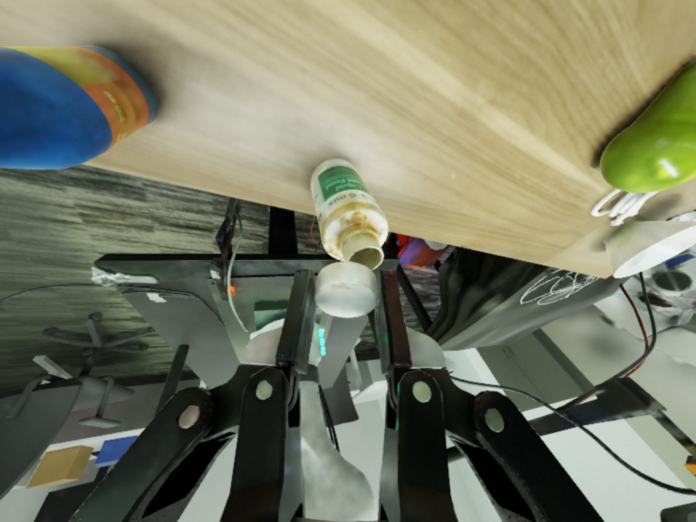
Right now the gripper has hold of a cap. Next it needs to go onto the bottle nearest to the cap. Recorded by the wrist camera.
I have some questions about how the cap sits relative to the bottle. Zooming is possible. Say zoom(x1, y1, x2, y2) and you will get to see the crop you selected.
zoom(220, 180, 400, 360)
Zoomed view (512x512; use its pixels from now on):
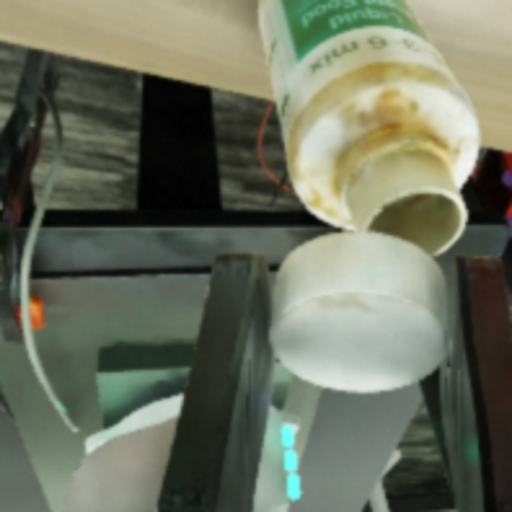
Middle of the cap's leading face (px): (360, 288)
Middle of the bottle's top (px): (414, 230)
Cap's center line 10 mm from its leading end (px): (358, 341)
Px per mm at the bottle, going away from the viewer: 3.4
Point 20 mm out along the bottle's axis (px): (448, 313)
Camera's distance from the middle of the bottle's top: 11.3 cm
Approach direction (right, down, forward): [-0.23, -0.71, 0.67]
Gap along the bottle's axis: 17.1 mm
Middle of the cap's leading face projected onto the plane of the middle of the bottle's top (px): (339, 214)
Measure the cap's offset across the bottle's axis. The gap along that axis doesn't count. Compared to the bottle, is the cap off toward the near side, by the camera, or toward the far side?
Toward the near side, 10.9 mm.
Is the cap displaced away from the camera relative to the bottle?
No
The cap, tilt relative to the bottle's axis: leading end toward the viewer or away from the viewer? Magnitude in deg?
5 deg away
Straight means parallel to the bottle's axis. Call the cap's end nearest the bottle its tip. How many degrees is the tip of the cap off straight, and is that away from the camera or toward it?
5°, away from the camera
